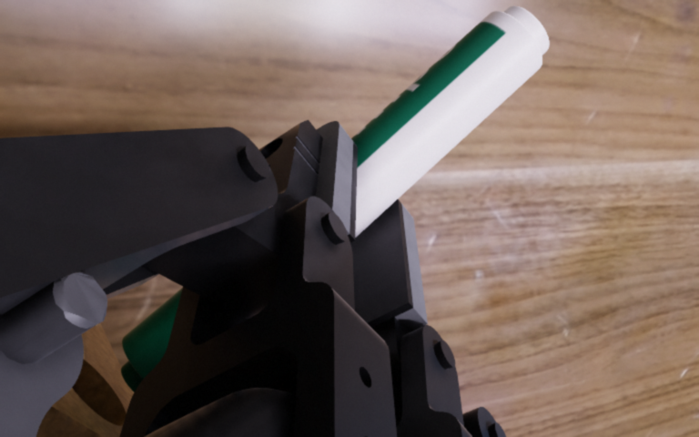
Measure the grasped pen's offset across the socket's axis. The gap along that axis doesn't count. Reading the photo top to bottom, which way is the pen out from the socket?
Toward the bottom

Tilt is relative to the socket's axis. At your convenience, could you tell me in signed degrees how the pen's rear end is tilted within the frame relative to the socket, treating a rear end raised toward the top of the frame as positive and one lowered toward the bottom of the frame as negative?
+2°

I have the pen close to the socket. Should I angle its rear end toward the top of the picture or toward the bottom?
Bottom

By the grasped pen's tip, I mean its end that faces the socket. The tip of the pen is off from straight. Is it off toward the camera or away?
away

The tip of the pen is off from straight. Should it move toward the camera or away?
toward
